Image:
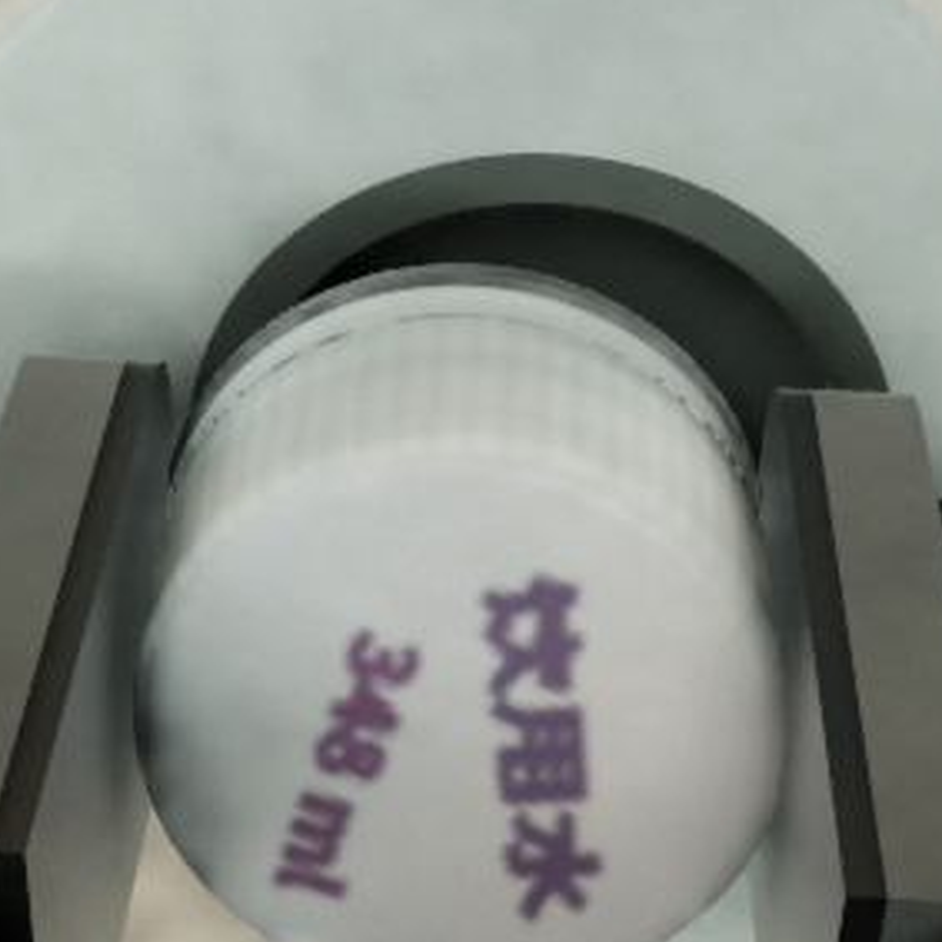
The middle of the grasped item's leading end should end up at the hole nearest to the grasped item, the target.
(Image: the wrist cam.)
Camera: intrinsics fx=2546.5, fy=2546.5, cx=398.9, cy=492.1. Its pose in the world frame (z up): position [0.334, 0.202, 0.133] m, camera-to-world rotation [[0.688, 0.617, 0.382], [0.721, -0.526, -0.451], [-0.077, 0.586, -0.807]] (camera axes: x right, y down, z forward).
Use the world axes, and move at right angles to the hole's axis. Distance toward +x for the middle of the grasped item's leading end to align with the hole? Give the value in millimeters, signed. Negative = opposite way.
+4

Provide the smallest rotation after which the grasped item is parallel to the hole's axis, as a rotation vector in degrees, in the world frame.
[7, 6, 0]

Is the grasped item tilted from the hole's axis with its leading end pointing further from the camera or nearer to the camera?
Further

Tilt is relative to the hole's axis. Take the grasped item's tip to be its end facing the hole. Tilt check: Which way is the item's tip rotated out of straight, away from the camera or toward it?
The tip is rotated 9° away from the camera.

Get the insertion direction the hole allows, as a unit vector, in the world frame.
[0.00, 0.00, -1.00]

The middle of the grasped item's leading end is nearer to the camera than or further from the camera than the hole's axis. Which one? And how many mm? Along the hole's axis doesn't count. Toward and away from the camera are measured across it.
2 mm nearer

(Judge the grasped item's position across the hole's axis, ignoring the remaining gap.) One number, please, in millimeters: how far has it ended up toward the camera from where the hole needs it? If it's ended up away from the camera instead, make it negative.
+2 mm
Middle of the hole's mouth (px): (539, 466)
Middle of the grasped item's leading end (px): (462, 543)
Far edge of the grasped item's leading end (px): (445, 795)
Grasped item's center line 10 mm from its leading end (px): (454, 640)
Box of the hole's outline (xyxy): [240, 204, 841, 693]
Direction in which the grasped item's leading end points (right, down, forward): [0.06, -0.45, 0.89]
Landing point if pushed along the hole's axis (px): (472, 438)
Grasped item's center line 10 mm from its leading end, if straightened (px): (450, 666)
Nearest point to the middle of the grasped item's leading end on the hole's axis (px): (533, 572)
